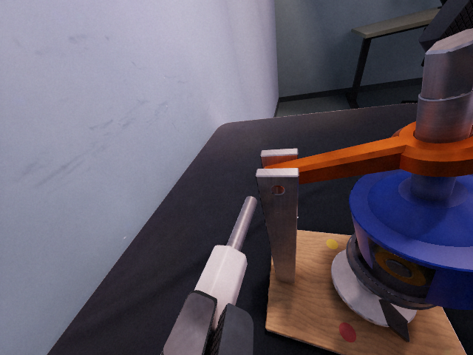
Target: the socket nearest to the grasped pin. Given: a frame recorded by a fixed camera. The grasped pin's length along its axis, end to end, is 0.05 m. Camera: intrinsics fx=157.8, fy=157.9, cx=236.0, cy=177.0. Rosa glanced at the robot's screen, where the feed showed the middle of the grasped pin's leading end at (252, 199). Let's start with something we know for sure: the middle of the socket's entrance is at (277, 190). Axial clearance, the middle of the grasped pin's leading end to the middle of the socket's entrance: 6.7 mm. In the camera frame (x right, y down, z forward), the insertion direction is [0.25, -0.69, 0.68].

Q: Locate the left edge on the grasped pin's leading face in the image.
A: (246, 197)
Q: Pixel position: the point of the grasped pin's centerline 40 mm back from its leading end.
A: (218, 288)
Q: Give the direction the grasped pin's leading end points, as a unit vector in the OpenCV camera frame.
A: [0.35, -0.65, 0.67]
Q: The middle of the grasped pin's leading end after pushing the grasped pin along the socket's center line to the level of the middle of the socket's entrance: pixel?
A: (254, 189)
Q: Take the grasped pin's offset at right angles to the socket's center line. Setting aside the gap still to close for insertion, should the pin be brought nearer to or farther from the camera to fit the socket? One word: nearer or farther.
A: nearer
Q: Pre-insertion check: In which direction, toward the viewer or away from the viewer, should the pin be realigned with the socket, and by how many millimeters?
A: Toward the viewer, 2 mm
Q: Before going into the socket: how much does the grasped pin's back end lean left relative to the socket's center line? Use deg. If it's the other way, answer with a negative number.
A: +6
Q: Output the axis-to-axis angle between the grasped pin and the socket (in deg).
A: 6°
